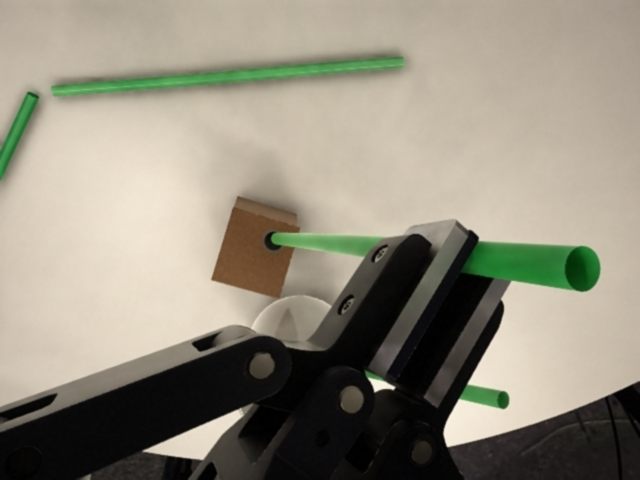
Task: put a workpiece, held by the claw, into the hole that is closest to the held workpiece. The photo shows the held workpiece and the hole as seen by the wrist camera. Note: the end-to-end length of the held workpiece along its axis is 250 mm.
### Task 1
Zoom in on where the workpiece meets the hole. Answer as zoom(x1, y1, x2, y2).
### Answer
zoom(230, 200, 330, 300)
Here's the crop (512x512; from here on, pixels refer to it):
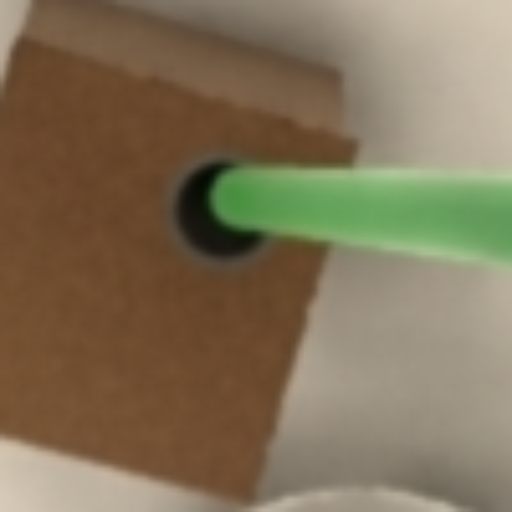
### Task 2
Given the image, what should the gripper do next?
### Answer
Swing the workpiece's tail end 8 deg left, pivoting on its leading end. Move the workpiece 2.2 mm down in the image. Then push it straight in.
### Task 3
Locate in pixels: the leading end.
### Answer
[240, 197]
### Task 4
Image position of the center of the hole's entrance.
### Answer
[224, 210]
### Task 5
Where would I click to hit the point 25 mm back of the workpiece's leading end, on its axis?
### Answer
[284, 201]
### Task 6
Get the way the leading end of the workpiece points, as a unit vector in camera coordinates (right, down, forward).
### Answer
[-0.29, -0.02, 0.96]
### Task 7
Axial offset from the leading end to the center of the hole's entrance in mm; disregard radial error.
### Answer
Unclear when looking along the axis: about 0 to 28 mm. A side view would help.
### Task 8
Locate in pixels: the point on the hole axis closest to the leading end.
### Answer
[236, 214]
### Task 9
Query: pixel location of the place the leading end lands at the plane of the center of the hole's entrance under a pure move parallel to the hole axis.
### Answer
[228, 194]
